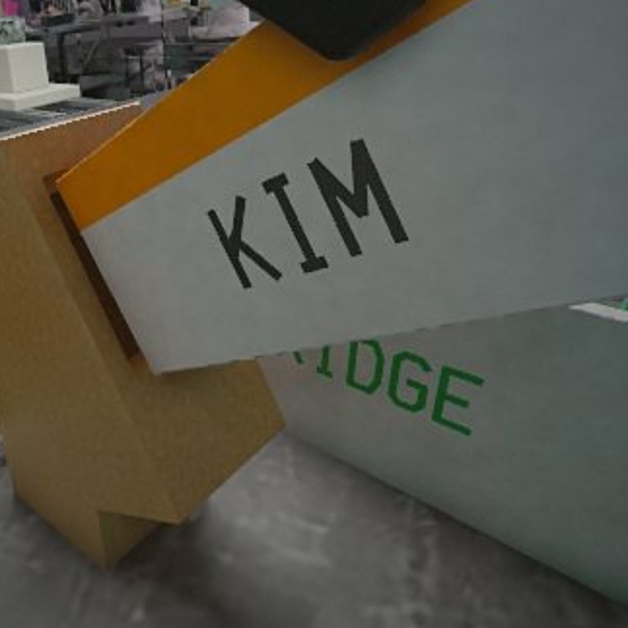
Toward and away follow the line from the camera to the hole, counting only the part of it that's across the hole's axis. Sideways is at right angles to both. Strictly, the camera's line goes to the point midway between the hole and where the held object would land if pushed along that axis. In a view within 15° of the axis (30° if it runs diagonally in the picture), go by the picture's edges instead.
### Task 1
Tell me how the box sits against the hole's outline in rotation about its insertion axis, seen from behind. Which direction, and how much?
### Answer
Counterclockwise, 2 degrees
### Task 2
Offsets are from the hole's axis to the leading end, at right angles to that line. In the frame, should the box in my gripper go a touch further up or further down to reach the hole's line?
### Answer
up
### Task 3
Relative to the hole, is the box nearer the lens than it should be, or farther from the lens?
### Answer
Farther
